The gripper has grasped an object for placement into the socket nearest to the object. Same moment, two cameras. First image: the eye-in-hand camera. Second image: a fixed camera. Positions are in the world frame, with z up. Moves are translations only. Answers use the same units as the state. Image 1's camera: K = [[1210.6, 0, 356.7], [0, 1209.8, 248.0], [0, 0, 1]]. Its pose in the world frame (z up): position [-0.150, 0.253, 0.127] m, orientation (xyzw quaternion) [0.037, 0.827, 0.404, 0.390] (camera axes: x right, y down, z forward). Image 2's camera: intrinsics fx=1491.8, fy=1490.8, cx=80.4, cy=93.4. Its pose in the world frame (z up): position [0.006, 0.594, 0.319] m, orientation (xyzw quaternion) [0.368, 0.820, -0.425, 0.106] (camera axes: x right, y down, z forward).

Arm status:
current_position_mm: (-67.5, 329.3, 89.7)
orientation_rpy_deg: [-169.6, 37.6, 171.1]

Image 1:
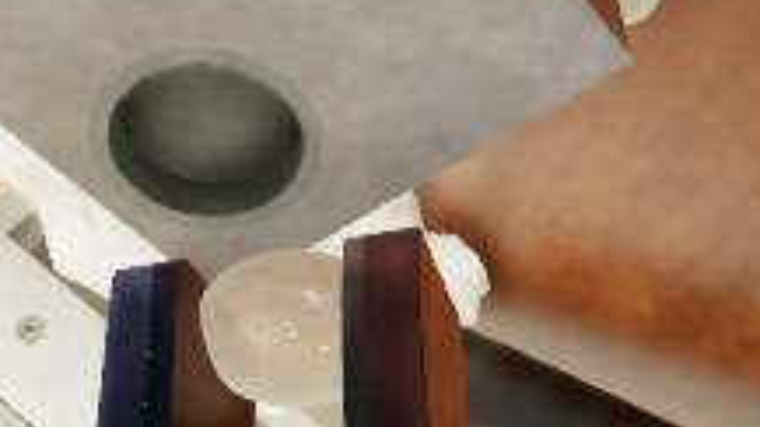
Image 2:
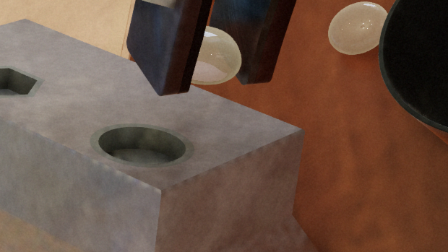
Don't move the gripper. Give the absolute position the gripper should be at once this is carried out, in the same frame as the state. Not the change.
(-67.5, 329.3, 89.7)

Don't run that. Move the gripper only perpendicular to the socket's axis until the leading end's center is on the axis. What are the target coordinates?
(-60.1, 323.2, 96.0)
